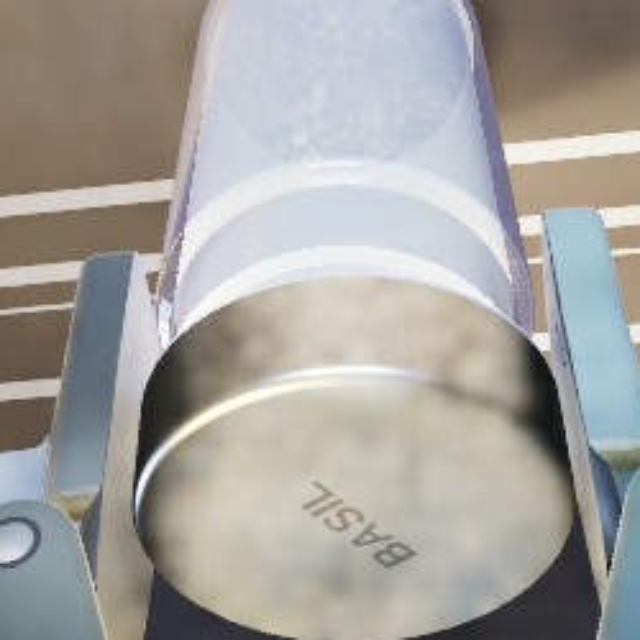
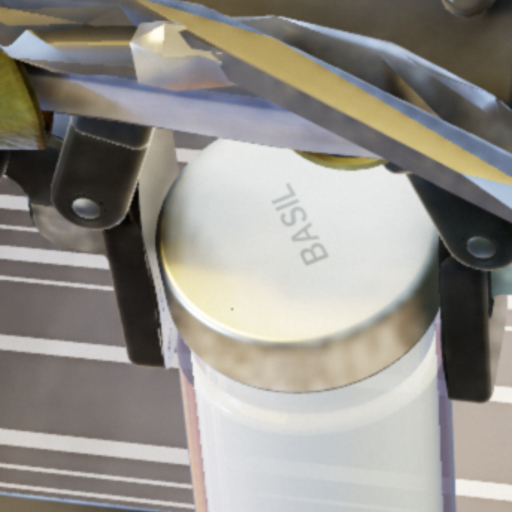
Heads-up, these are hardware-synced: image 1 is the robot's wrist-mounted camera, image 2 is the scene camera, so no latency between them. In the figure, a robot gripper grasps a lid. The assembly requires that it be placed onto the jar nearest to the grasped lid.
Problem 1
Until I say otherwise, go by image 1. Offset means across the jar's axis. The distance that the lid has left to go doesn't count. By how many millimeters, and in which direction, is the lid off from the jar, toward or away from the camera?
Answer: 1.8 mm away from the camera
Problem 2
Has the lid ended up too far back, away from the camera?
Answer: Yes
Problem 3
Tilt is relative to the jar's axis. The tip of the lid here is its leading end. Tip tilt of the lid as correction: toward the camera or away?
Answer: As correction, the tip should be tilted 11° away from the camera.
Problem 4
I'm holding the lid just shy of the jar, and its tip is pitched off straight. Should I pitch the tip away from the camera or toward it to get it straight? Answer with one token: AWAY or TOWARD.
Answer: AWAY
